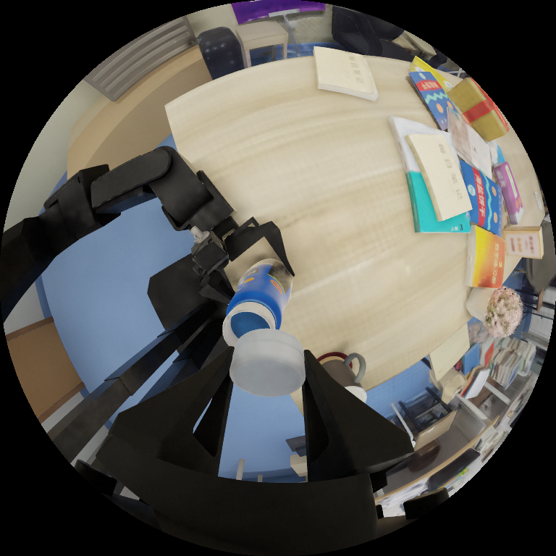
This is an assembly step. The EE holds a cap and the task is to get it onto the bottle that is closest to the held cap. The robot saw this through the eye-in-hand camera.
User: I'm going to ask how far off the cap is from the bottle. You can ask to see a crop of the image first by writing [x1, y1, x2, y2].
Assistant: [180, 260, 340, 420]
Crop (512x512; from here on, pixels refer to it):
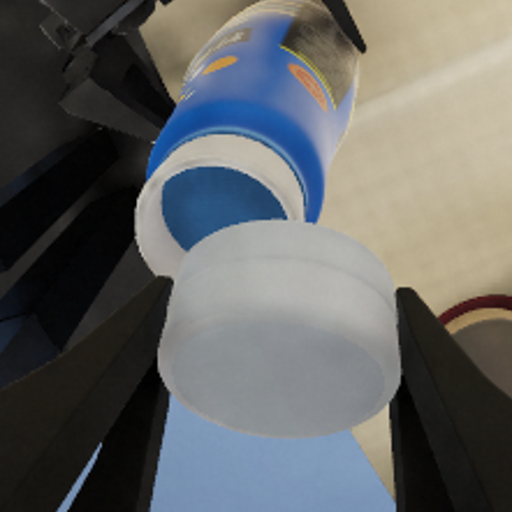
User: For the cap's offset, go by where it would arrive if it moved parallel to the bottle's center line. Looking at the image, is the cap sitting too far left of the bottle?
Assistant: No
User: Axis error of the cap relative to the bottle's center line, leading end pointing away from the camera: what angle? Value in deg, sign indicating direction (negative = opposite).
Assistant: -17
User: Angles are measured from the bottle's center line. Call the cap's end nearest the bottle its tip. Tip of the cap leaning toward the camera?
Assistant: Yes
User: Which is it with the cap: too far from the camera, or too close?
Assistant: Too far from the camera, 4 mm.
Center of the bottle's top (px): (216, 236)
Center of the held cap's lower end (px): (284, 298)
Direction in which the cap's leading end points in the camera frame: [0.02, -0.44, 0.90]
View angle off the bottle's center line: 27 deg
